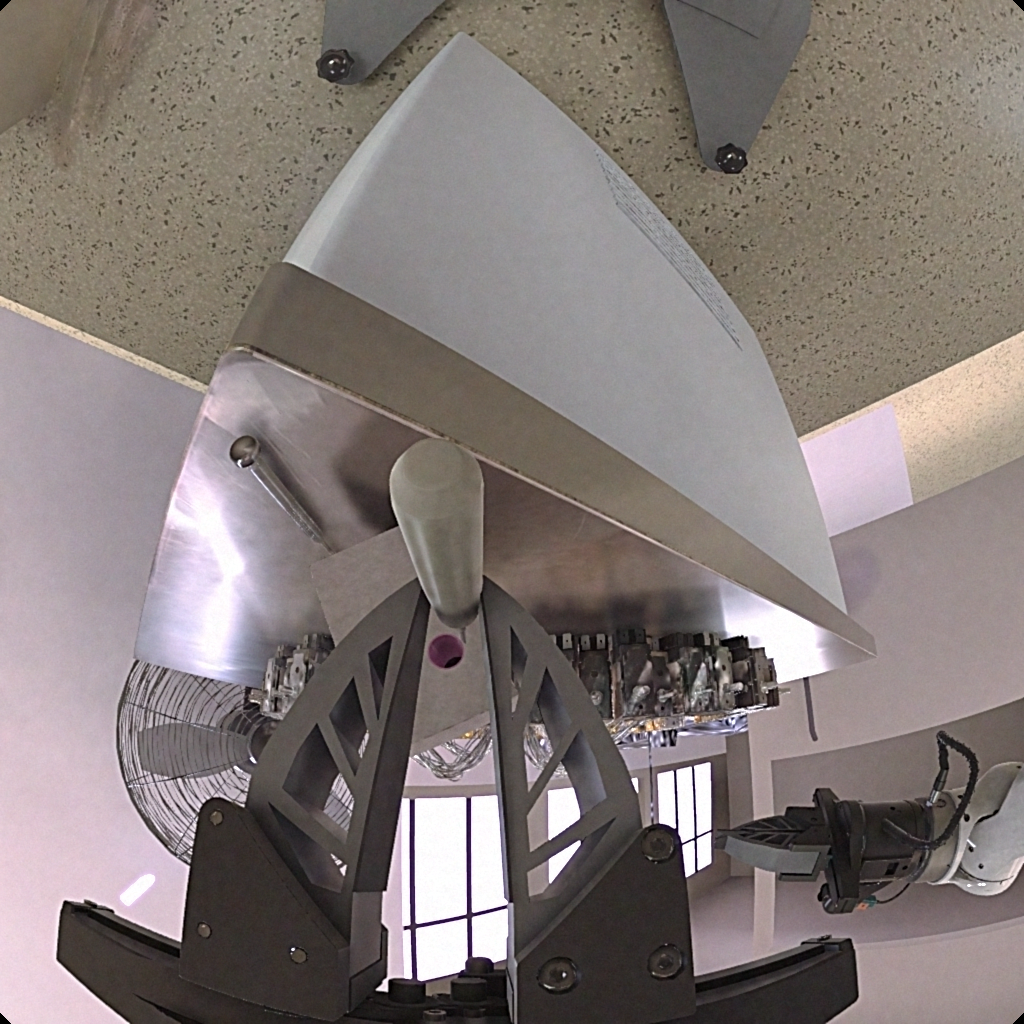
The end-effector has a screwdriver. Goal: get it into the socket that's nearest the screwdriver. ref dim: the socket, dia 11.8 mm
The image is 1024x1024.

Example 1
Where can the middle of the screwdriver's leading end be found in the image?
(463, 642)

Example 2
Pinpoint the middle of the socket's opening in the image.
(445, 651)

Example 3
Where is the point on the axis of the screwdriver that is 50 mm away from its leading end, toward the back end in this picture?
(454, 589)

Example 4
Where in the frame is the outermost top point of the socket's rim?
(446, 634)

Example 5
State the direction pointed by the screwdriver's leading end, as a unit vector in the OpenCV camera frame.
[-0.05, 0.48, 0.88]

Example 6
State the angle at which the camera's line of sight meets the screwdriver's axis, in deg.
14 deg

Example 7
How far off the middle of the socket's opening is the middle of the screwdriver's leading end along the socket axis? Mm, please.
Can't tell exactly from nearly end-on: roughly 9 to 27 mm. A side view would settle it.

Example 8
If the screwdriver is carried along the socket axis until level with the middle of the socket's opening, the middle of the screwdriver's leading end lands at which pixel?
(468, 651)

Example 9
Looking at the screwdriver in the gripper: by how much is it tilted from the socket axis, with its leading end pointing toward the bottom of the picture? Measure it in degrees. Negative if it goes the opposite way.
+1

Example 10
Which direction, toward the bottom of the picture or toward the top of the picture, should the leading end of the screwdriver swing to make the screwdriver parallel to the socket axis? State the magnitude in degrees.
Up, 1 deg

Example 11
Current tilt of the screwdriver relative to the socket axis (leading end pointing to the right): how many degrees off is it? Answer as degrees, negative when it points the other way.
-3

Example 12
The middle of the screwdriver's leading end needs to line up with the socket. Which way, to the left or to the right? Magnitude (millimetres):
Left, 7.7 mm

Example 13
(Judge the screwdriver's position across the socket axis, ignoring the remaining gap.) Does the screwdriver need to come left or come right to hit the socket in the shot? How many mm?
Left, 7.7 mm
